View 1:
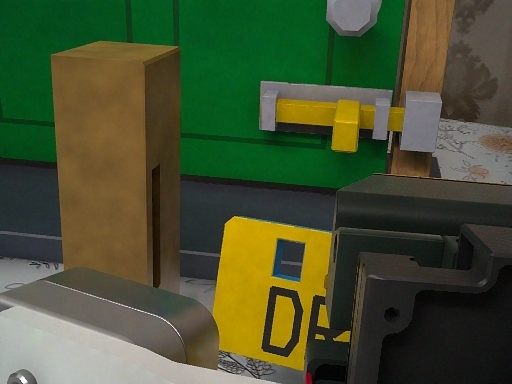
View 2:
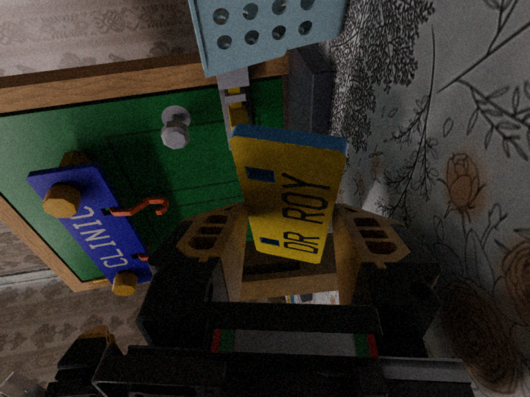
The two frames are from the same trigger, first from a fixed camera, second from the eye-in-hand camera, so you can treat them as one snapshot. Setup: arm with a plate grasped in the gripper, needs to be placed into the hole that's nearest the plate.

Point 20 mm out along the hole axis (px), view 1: (212, 237)
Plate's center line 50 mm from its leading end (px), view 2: (288, 222)
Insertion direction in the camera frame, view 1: [-0.98, -0.11, 0.17]
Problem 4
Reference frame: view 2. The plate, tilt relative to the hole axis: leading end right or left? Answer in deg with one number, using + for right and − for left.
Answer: 1
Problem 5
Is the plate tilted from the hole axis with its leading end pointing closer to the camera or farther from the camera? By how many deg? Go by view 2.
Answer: Farther, 12°
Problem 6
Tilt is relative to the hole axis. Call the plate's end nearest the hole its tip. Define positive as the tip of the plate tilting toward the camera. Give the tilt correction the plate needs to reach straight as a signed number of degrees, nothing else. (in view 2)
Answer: 12
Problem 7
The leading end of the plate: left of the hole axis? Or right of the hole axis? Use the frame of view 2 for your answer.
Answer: Right
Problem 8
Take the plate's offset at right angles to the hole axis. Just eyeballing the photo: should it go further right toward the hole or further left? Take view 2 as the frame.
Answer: It should go further left.
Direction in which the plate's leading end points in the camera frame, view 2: [0.07, 0.50, 0.86]
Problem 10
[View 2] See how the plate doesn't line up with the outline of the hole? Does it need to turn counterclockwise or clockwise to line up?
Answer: counterclockwise
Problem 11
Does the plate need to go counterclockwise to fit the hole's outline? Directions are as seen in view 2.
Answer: Yes
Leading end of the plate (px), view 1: (220, 280)
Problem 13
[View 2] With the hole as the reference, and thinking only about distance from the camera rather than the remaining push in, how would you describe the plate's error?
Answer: Closer to the camera than the target
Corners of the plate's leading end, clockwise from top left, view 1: (225, 219), (233, 219), (216, 338), (207, 342)
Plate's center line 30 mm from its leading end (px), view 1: (304, 297)
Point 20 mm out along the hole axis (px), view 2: (268, 254)
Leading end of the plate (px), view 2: (288, 253)
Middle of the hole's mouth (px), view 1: (156, 230)
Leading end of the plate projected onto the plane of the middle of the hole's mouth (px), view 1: (153, 271)
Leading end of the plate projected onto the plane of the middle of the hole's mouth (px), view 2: (288, 270)
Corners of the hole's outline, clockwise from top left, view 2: (239, 266), (298, 260), (300, 269), (240, 275)
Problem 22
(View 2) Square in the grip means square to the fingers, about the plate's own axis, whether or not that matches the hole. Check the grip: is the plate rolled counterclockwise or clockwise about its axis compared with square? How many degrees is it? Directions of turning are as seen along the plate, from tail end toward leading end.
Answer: Clockwise, 11°
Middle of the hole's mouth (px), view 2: (269, 268)
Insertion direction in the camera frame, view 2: [0.05, 0.66, 0.75]
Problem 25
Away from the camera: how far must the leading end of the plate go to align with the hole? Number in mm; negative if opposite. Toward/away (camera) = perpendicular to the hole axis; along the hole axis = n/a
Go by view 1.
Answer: -3
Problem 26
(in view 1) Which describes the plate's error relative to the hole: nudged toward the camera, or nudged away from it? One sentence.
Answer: It's nudged away from the camera.
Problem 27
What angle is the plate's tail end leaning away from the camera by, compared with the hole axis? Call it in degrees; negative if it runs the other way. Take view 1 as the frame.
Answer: -11
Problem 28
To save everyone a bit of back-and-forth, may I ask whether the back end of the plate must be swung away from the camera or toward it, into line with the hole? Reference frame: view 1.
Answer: Away
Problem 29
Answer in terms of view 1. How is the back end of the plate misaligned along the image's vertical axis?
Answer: Tilted down
